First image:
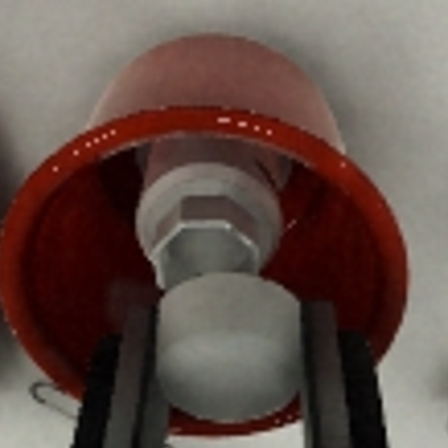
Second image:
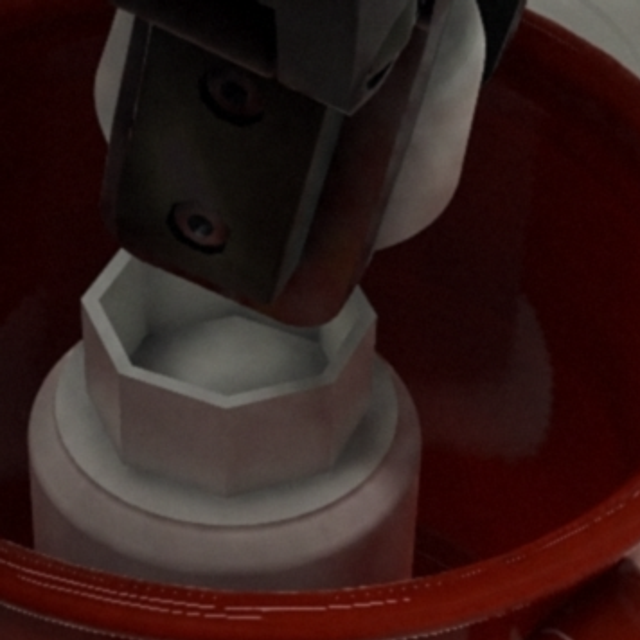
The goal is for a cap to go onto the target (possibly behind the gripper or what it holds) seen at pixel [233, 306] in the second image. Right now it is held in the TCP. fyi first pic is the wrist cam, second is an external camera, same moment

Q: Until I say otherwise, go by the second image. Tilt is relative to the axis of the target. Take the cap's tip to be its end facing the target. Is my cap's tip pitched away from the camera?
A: Yes.
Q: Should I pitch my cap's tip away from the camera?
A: No.
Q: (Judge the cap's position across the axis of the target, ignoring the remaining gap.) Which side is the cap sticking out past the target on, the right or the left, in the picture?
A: right
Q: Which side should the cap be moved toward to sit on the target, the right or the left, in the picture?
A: left
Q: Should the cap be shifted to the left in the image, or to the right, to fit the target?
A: It should be shifted to the left.
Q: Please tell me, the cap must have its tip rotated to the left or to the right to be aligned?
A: To the right.
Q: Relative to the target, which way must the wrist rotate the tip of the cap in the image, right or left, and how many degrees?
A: Right, 9 degrees
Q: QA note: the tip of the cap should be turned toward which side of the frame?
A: Right
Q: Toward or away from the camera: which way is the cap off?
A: Away from the camera
